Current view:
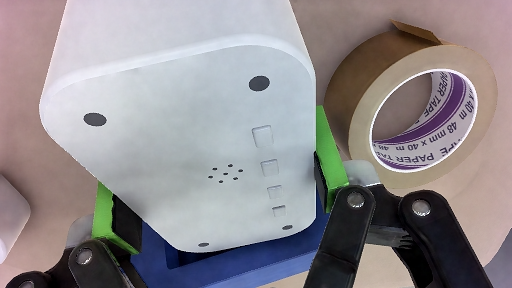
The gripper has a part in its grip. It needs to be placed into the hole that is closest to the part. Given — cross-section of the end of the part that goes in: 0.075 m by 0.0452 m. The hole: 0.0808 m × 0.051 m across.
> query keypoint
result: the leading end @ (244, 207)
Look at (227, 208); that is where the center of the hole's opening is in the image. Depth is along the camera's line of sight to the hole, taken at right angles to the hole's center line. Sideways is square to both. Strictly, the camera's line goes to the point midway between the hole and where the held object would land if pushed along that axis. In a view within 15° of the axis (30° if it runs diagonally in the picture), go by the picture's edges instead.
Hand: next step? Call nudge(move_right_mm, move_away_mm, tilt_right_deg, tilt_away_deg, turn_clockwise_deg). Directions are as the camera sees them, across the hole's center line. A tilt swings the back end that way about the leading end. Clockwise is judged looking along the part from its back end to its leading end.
nudge(-9.4, 6.4, 1, 1, -7)

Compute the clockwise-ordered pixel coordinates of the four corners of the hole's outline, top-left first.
(158, 192), (278, 155), (305, 226), (167, 270)

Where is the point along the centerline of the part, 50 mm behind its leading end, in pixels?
(226, 165)

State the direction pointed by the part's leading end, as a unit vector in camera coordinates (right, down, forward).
[0.14, 0.55, 0.82]

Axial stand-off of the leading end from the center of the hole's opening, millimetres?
4 mm

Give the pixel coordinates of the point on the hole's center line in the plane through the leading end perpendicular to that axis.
(225, 205)

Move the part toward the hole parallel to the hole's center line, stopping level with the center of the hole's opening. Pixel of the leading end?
(245, 210)
